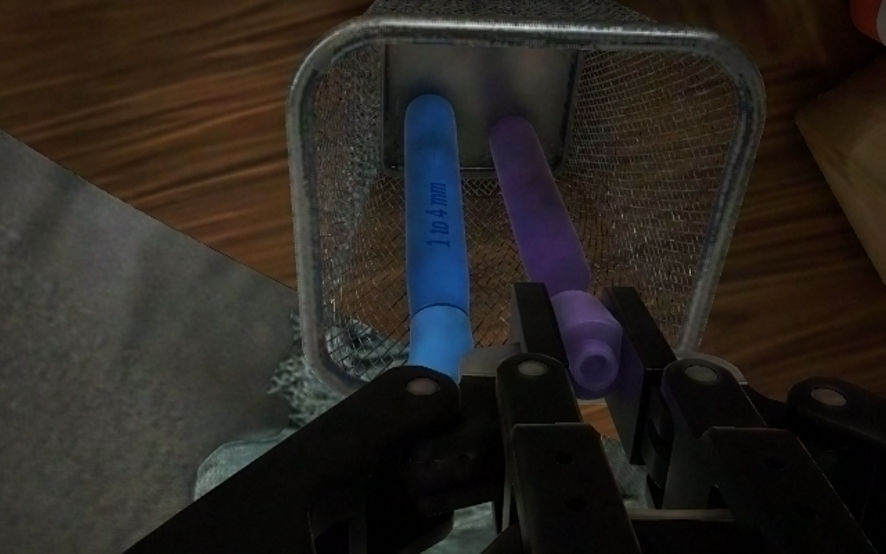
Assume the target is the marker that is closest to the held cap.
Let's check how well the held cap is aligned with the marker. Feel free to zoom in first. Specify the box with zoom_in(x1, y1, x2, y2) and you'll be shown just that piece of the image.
zoom_in(310, 120, 650, 460)
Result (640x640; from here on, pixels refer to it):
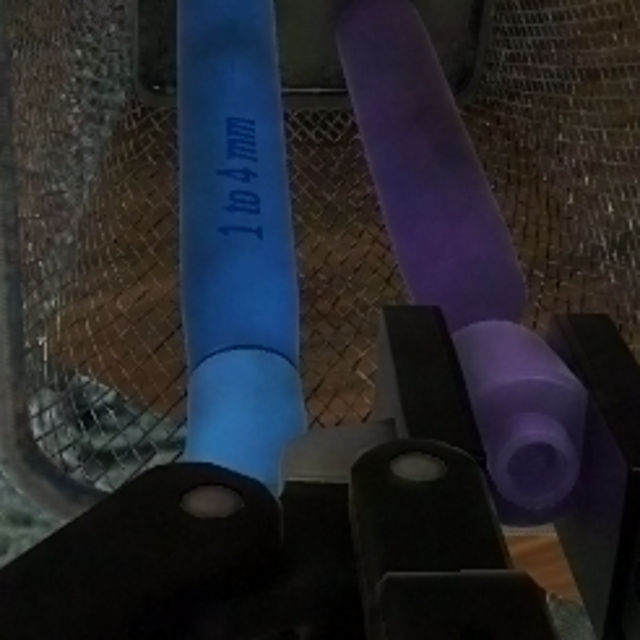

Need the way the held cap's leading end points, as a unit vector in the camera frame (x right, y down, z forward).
[-0.01, -0.30, 0.95]

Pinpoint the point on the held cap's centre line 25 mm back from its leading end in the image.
x=532, y=467

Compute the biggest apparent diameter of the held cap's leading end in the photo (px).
134 px

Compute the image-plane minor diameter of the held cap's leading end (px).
123 px

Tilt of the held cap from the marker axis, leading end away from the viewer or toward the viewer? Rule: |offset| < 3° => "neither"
away

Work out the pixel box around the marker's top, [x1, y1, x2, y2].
[416, 253, 527, 346]

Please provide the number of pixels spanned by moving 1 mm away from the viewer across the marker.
5.8

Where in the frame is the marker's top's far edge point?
x=485, y=343

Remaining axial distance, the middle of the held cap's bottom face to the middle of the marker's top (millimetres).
28.5 mm

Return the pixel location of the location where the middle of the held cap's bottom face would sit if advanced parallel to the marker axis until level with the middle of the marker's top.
x=451, y=251

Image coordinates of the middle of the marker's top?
x=472, y=301

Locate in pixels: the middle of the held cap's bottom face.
x=490, y=380

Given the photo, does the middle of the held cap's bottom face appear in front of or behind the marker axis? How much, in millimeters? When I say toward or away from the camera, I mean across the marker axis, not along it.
in front, 9.1 mm
